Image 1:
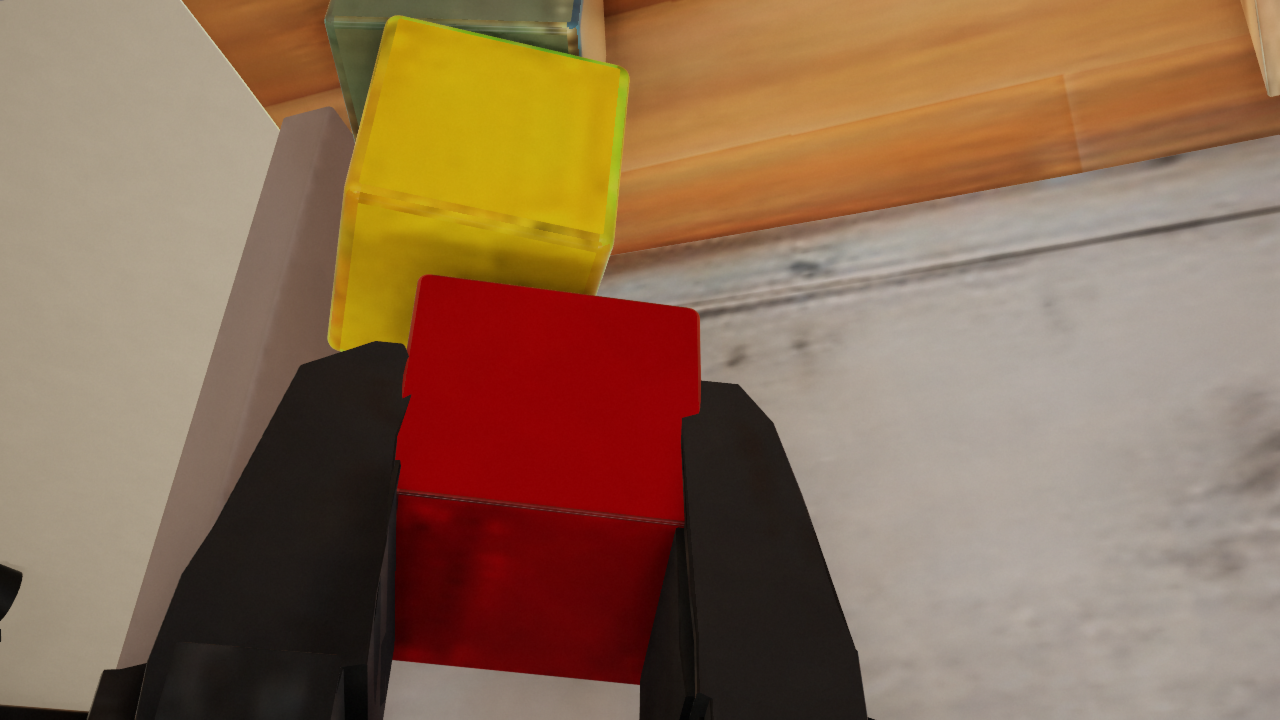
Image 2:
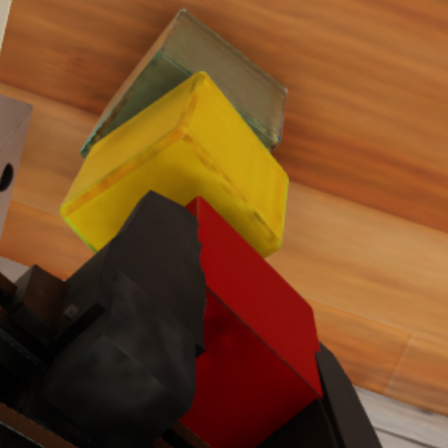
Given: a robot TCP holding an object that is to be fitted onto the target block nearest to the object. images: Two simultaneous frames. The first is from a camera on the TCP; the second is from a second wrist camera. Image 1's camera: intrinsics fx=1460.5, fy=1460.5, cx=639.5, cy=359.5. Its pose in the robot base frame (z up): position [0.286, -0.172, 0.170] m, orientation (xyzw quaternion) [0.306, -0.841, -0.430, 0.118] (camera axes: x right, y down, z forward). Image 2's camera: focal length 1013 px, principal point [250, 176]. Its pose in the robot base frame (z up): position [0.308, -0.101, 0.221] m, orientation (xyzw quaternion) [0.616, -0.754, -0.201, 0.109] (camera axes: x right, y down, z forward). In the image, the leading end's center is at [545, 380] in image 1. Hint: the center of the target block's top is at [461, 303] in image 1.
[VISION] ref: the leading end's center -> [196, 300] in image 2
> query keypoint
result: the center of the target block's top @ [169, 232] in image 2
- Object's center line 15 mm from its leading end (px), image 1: [536, 485]
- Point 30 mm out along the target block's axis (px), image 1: [420, 535]
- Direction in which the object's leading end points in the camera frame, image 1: [0.01, -0.72, 0.69]
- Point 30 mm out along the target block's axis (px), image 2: [137, 330]
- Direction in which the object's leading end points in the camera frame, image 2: [-0.03, -0.38, 0.92]
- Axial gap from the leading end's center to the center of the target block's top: 7.5 mm
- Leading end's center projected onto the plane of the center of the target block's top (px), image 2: [201, 277]
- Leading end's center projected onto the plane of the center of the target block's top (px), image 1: [551, 326]
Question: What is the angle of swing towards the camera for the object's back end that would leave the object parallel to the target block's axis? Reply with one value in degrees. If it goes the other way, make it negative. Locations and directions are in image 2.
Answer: -5
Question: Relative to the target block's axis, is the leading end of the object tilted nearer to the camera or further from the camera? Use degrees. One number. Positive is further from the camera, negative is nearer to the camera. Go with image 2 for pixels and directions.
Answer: 5
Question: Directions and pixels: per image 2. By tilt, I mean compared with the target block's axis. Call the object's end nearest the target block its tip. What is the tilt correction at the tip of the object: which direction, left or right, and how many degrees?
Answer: Right, 5°
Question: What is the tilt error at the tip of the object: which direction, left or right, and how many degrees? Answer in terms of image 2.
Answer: Left, 5°
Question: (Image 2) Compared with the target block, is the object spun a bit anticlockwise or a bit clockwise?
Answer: anticlockwise
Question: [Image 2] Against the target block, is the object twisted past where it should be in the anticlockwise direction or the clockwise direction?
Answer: anticlockwise
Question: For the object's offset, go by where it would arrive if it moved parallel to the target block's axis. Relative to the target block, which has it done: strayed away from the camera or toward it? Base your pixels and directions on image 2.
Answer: away
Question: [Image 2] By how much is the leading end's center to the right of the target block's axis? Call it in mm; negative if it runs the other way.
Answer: 7.7
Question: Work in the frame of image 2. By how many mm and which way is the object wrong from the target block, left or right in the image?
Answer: 7.7 mm right
